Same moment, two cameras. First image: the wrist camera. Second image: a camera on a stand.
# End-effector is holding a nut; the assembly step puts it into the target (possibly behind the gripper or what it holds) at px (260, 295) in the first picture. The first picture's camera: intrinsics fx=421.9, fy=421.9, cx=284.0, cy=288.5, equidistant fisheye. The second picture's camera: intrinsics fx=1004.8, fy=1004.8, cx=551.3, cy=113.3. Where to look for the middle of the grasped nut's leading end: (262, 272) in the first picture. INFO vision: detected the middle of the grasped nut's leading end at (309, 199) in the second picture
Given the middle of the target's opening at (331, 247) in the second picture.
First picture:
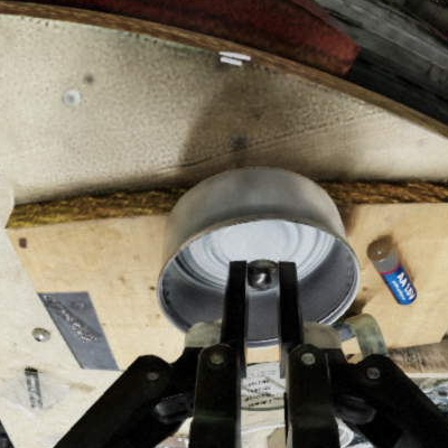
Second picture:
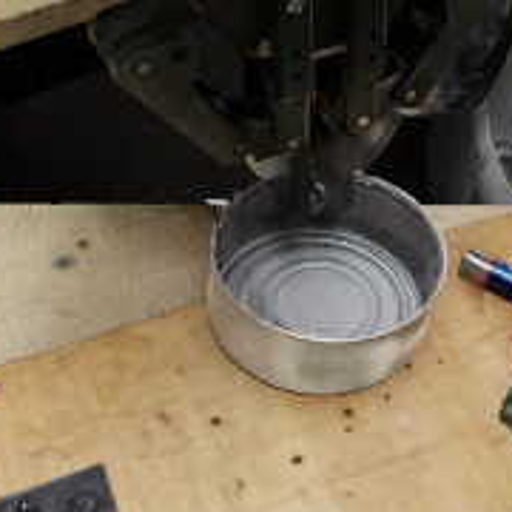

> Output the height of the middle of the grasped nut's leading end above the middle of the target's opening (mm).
5.1
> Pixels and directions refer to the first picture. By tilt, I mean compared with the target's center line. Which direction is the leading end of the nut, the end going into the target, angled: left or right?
right
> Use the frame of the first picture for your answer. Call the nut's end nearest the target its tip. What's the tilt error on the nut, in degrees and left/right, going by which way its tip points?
6° right
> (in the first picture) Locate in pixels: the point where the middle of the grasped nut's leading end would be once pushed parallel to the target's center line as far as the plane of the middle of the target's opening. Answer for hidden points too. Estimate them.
(261, 262)
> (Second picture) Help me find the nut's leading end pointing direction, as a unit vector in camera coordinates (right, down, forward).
[-0.17, 0.74, 0.65]
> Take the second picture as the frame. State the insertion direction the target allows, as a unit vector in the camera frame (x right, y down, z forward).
[-0.27, 0.75, 0.60]
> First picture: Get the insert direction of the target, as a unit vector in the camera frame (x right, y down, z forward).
[-0.14, -0.78, 0.61]
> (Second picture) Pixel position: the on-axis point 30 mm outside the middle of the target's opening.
(343, 189)
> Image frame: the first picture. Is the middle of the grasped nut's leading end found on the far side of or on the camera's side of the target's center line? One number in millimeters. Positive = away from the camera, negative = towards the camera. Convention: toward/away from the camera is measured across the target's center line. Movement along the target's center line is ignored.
-20.8
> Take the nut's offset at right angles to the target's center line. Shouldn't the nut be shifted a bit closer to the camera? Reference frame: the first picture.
No
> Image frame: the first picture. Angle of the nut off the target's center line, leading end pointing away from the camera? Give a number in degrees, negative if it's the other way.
2
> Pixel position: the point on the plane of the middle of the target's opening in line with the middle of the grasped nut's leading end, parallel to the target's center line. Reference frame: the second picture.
(307, 208)
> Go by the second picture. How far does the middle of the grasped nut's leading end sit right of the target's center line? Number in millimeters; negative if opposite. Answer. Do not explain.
-11.3
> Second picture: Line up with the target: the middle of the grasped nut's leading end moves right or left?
right
